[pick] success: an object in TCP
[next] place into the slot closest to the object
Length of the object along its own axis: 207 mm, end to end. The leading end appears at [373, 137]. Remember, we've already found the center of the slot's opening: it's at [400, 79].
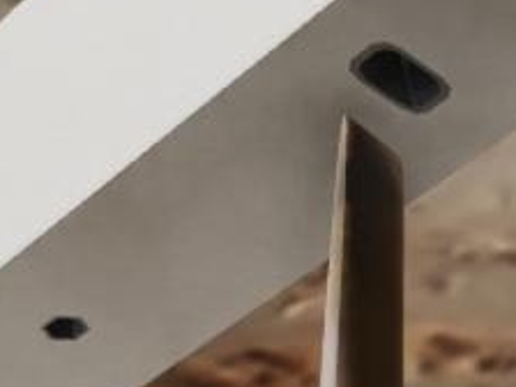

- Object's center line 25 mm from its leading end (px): [364, 340]
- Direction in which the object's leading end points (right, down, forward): [0.01, -0.75, 0.66]
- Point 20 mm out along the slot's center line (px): [435, 222]
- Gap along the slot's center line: 8.0 mm
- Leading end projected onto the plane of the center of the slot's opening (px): [361, 83]
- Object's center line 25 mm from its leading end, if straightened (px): [415, 339]

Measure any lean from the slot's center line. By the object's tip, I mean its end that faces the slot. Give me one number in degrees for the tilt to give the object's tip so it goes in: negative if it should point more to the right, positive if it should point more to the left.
+10°

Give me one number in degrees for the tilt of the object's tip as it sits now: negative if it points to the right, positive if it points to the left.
-10°

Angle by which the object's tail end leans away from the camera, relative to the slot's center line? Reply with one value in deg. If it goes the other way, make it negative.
-2

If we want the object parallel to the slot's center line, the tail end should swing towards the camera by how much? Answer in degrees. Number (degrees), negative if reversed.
-2
